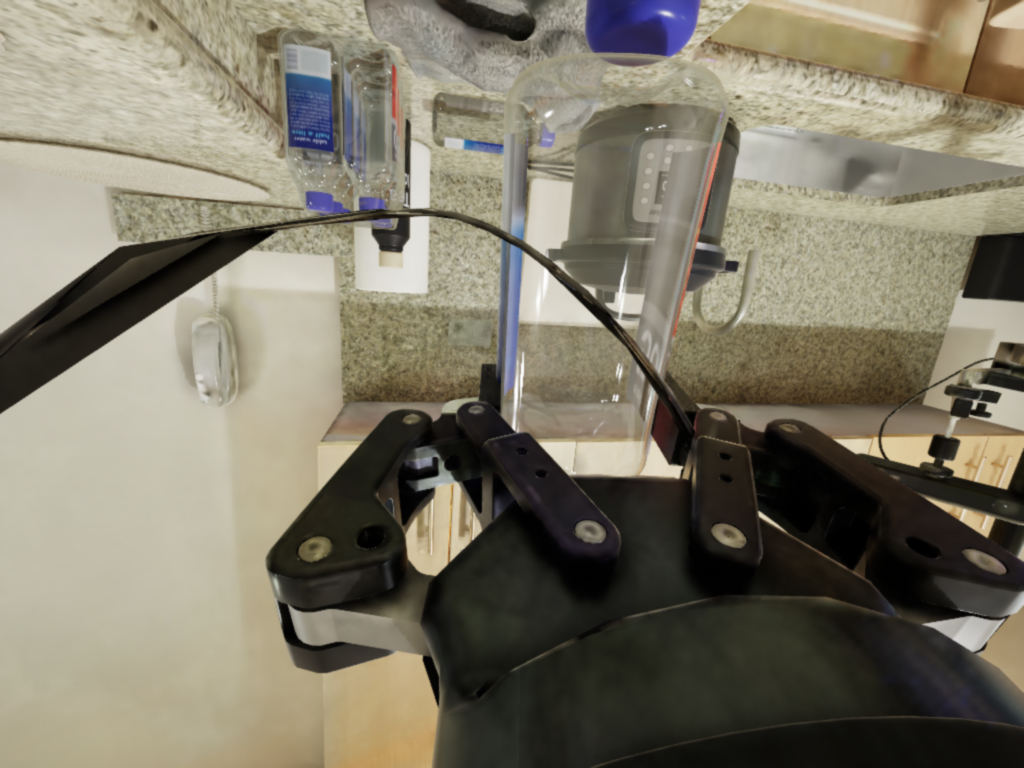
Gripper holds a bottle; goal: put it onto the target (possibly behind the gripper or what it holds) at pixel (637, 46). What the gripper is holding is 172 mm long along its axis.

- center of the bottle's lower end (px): (614, 73)
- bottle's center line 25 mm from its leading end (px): (601, 169)
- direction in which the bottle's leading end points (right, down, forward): [0.05, -0.89, -0.45]
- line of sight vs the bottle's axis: 79°
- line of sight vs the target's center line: 64°
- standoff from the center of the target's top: 6.4 mm
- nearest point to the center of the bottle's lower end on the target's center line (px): (634, 71)
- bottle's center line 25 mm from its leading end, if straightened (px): (603, 166)
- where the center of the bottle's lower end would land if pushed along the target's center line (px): (616, 47)
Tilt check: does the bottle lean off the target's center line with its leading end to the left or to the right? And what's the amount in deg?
right, 1°
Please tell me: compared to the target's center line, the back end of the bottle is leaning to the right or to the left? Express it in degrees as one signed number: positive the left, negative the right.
1
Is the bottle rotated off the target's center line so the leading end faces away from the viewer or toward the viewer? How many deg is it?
toward, 13°
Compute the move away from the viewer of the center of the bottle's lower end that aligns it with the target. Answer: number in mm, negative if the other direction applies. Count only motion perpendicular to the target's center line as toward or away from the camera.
-0.6
